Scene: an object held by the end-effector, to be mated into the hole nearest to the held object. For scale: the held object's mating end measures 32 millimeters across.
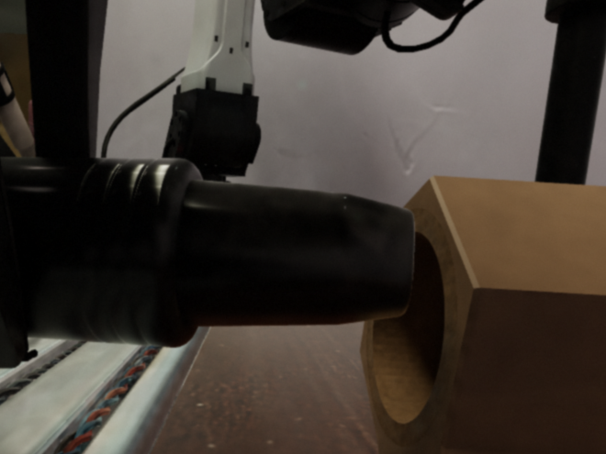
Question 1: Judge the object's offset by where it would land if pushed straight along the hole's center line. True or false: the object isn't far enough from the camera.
True
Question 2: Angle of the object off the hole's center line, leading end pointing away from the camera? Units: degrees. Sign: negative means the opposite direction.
-13
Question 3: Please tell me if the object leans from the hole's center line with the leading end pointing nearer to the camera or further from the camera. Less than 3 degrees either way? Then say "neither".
Nearer
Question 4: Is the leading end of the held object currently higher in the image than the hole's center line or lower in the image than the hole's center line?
Higher
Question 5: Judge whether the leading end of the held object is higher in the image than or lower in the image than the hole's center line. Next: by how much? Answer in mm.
10.7 mm higher
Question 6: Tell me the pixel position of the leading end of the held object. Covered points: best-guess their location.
x=408, y=263
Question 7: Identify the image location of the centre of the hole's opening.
x=402, y=327
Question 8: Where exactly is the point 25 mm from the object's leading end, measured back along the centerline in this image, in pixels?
x=251, y=257
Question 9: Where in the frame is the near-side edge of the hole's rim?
x=443, y=335
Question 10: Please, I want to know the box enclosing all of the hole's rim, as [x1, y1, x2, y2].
[372, 232, 444, 423]
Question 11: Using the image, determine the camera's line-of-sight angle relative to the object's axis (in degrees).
83
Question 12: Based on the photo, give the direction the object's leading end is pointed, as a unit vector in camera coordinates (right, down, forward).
[0.97, 0.06, -0.22]
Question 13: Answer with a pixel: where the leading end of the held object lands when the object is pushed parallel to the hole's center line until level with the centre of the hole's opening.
x=437, y=265
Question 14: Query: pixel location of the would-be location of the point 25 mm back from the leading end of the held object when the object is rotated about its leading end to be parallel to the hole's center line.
x=250, y=254
